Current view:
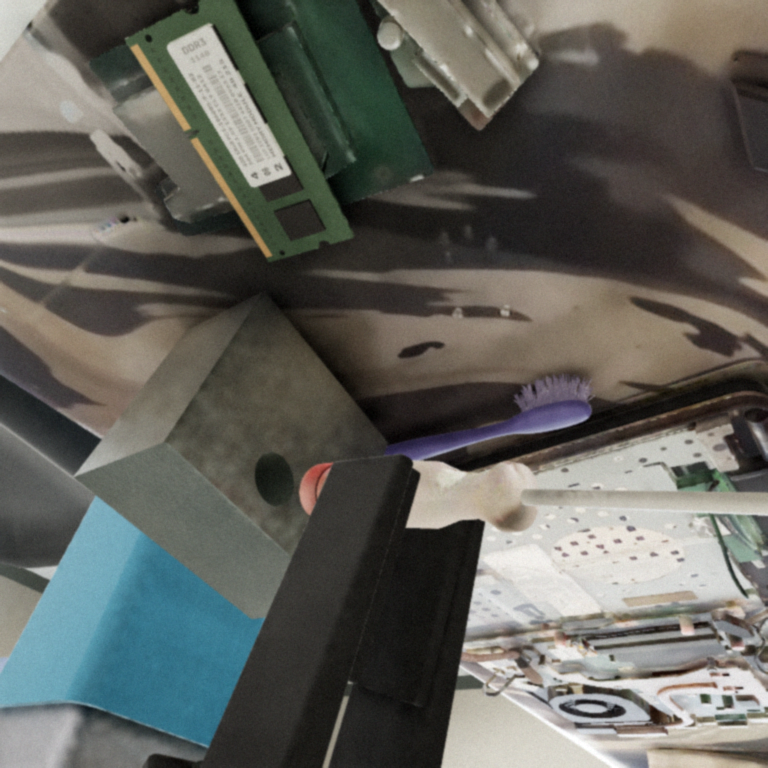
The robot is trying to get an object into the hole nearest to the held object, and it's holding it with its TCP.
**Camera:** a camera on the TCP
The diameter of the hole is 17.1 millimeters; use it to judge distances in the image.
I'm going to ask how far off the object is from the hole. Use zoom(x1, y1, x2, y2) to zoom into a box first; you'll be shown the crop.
zoom(120, 300, 560, 740)
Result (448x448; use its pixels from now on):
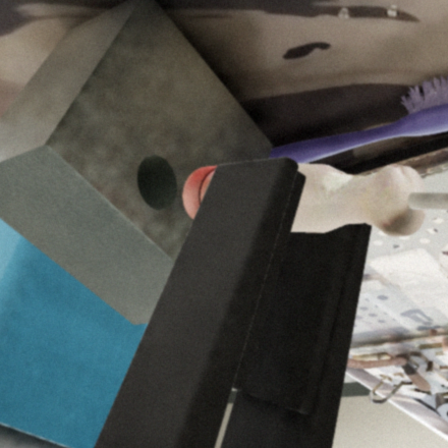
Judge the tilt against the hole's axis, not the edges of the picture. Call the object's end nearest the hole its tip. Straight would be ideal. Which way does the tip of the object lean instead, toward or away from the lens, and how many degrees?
Away from the lens, 20°
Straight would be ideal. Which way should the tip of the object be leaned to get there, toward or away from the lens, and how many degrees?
Toward the lens, 20°
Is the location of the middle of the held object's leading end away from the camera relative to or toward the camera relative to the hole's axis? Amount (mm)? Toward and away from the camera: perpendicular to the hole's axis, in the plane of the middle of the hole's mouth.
Toward, 11.1 mm
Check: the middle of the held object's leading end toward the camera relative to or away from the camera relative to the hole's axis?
Toward
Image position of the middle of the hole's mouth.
[157, 182]
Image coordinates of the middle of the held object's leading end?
[203, 194]
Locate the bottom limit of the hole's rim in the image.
[164, 210]
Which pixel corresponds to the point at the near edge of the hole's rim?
[138, 187]
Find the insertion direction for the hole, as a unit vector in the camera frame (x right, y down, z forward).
[-0.82, 0.29, 0.49]
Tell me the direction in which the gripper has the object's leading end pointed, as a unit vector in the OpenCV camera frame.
[-0.63, 0.12, 0.77]
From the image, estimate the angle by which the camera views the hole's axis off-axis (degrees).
48°
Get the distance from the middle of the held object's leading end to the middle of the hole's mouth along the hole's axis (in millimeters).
24.5 mm
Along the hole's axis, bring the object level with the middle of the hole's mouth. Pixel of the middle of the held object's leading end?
[138, 212]
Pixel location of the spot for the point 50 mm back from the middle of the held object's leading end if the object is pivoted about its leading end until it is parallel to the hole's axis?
[374, 149]
